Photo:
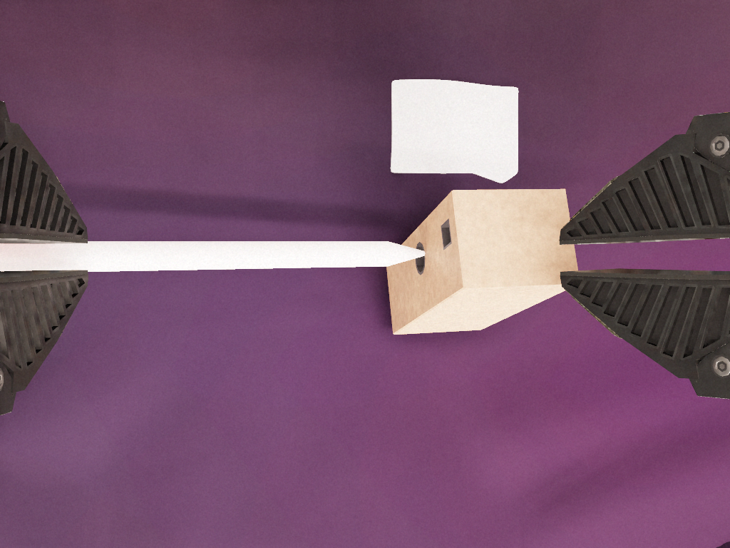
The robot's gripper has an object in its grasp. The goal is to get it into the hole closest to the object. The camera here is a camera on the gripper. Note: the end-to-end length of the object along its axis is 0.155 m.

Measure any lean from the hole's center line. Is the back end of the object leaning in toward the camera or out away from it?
toward
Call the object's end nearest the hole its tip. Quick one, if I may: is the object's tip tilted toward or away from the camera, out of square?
Away
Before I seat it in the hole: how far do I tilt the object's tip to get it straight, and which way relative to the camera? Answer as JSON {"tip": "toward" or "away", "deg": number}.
{"tip": "toward", "deg": 14.4}
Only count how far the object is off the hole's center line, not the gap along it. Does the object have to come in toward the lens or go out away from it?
out
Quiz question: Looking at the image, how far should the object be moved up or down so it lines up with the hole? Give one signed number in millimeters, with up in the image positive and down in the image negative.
-1.8 mm
